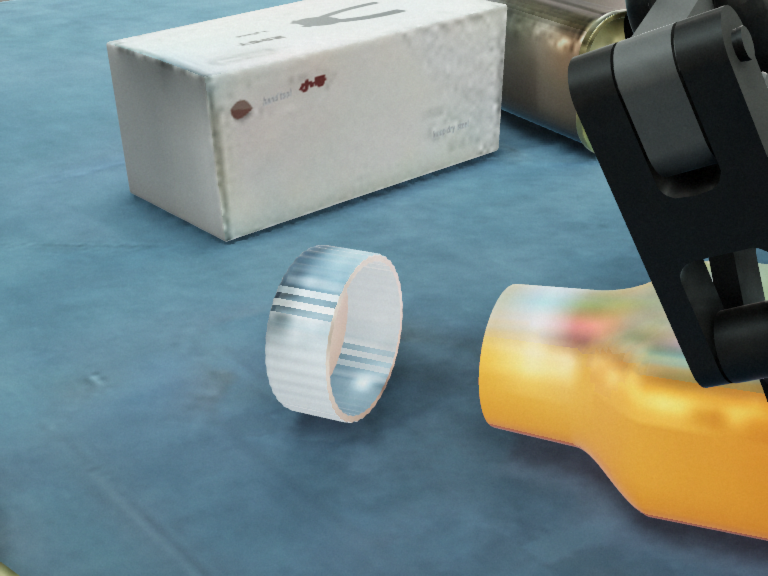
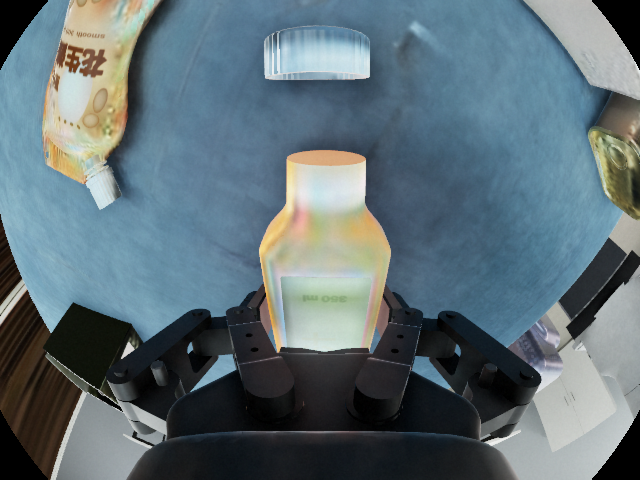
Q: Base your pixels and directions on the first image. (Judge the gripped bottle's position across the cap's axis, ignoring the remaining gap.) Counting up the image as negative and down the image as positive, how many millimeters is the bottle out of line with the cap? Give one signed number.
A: -2.2 mm
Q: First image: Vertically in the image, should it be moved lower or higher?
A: Lower
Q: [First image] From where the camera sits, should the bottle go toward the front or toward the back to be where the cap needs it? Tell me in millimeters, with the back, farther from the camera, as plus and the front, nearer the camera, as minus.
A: -2.9 mm
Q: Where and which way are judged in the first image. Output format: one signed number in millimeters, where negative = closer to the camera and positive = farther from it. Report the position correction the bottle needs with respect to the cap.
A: -2.9
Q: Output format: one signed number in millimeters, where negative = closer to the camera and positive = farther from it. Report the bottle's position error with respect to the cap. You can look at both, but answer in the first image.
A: 2.9
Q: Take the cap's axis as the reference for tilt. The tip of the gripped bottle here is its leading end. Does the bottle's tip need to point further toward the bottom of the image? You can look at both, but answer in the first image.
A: No
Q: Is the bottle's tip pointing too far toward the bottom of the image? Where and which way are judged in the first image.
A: Yes
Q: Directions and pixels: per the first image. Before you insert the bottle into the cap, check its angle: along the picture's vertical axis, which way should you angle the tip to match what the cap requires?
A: Up
